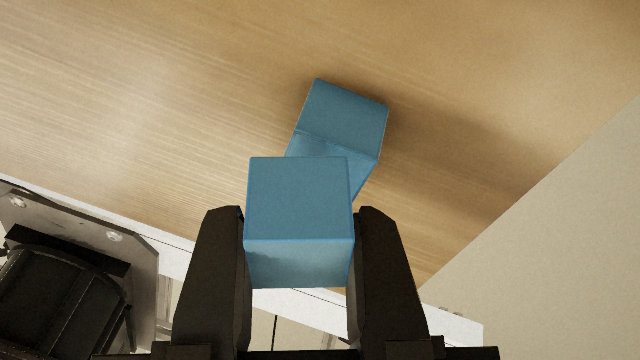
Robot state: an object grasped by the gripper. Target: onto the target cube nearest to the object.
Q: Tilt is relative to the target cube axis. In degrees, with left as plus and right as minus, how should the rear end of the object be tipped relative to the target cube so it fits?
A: +15°
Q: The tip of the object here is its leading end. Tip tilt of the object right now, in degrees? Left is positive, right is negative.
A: +15°
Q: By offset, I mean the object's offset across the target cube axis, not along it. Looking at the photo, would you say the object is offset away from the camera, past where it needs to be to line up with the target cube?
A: No
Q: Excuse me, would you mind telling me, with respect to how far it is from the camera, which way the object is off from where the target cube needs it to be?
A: Too near the camera
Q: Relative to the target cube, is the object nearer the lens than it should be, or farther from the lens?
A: Nearer
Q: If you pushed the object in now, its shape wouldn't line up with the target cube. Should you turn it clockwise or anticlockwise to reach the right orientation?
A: Turn it clockwise.
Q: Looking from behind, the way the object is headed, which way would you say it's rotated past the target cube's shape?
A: Counterclockwise.
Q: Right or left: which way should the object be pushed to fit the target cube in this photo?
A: It should be pushed to the right.
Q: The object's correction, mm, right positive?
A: 6.2 mm
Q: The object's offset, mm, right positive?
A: -6.2 mm
